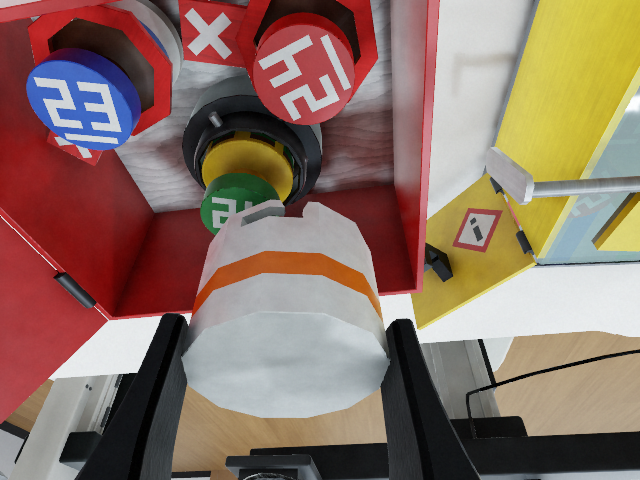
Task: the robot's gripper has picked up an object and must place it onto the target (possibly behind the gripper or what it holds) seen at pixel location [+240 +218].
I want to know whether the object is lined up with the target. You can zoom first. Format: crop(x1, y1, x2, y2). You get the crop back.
crop(130, 130, 440, 440)
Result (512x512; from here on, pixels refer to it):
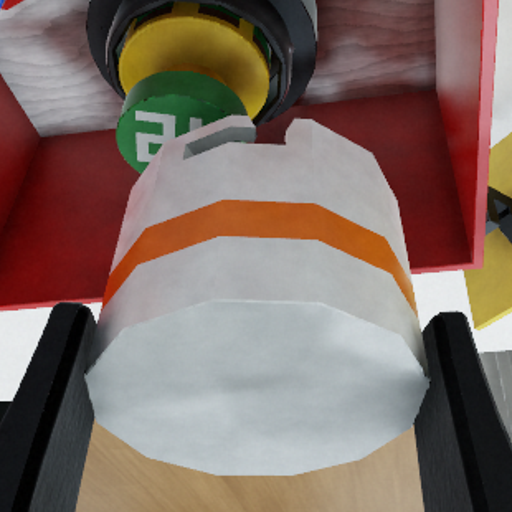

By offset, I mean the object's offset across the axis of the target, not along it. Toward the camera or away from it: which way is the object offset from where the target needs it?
Away

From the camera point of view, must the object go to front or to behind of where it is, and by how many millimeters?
To front, 2.0 mm

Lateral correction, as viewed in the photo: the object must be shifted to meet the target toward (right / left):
Left

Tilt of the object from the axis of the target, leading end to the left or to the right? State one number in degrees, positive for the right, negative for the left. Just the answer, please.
-1

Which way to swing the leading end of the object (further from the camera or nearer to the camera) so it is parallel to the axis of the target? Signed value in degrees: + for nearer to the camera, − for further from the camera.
5

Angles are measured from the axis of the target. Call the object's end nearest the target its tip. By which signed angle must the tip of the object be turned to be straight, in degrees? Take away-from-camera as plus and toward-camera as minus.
-5°
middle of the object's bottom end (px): (265, 219)
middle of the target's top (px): (181, 145)
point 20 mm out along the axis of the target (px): (170, 205)
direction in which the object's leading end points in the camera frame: [-0.03, -0.67, 0.74]
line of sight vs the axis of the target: 45°
